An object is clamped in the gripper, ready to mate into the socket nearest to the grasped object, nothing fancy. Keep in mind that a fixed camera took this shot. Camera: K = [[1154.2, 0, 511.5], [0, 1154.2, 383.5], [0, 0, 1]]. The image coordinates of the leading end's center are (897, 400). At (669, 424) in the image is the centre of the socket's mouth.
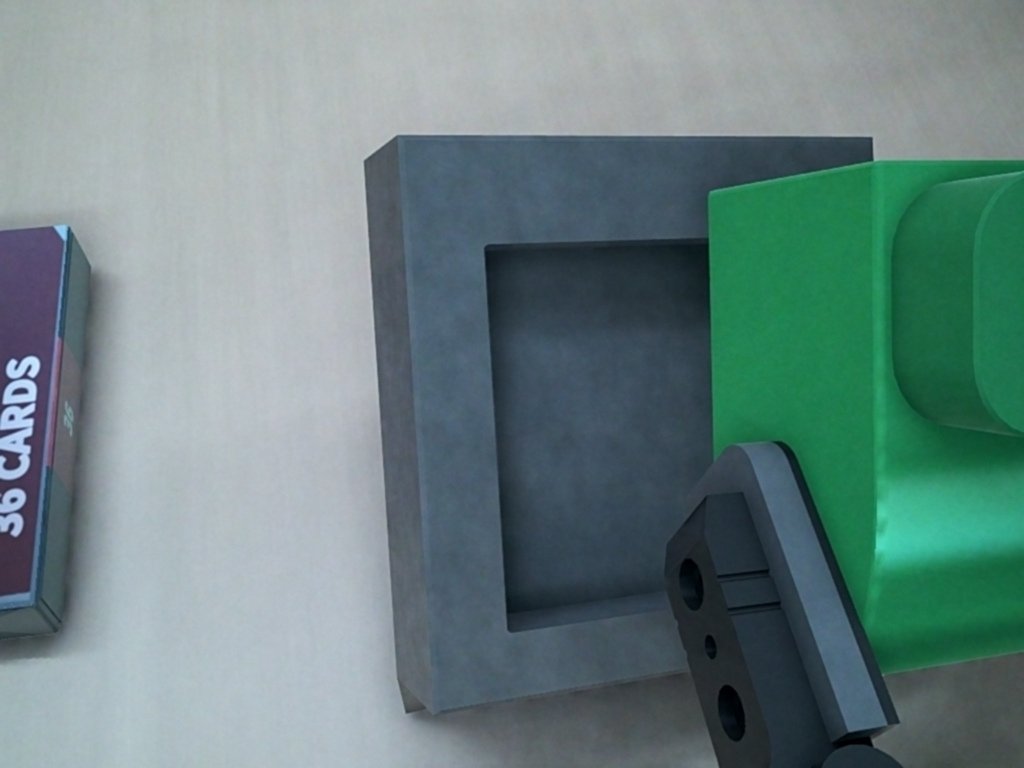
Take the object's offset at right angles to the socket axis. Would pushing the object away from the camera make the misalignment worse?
Yes

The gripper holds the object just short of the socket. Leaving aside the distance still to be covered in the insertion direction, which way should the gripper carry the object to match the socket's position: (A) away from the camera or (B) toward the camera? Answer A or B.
B

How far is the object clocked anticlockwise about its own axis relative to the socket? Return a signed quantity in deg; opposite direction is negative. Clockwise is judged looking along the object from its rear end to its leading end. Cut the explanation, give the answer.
0

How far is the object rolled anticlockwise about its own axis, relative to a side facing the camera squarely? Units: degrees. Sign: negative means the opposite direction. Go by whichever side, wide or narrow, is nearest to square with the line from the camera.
10

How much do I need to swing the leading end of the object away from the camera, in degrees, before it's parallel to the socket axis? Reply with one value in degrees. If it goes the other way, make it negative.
-1
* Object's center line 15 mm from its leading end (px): (967, 410)
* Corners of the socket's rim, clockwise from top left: (483, 244), (816, 234), (833, 584), (507, 633)
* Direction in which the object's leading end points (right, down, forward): [-0.32, -0.07, 0.95]
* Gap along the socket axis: 36.1 mm
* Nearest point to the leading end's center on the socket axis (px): (787, 436)
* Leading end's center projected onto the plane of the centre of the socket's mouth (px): (765, 394)
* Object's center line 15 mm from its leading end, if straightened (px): (969, 403)
